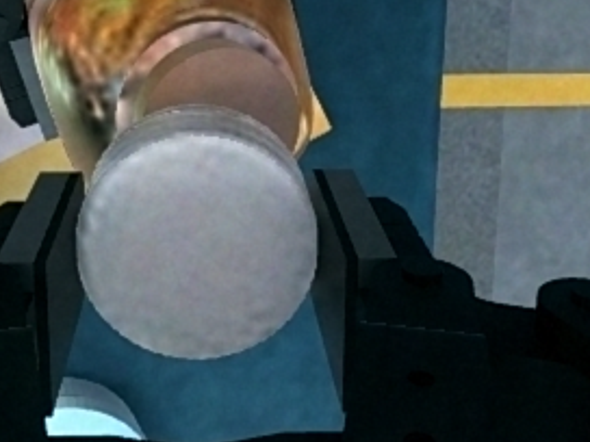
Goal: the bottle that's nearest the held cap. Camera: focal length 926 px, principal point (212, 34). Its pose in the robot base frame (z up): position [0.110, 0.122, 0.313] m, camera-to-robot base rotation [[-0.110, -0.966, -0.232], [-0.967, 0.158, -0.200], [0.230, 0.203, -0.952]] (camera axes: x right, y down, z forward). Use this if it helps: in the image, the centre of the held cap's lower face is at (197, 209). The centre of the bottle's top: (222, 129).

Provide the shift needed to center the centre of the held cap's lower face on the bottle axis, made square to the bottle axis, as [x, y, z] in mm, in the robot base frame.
[7.3, -9.9, 0.0]

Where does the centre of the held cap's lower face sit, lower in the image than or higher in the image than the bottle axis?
Lower

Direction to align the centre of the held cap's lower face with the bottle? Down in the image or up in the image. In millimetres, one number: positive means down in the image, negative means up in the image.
-8.4

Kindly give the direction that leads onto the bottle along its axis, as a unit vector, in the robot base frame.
[0.00, 0.00, -1.00]

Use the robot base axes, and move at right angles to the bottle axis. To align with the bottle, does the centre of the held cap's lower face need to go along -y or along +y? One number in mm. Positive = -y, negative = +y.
9.9

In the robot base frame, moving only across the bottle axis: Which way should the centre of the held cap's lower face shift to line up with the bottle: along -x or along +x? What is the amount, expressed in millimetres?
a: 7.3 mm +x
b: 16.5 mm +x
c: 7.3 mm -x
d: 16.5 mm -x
a

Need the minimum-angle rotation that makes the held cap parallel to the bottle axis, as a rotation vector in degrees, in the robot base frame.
[12, -2, 0]

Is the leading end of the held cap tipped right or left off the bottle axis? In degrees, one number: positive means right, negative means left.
12

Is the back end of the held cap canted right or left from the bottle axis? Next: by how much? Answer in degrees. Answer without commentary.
Left, 12 deg
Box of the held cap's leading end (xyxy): [86, 103, 307, 311]
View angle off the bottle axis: 23 deg
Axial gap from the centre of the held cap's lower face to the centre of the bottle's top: 17.8 mm
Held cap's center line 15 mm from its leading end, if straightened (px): (217, 245)
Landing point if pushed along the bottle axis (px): (177, 174)
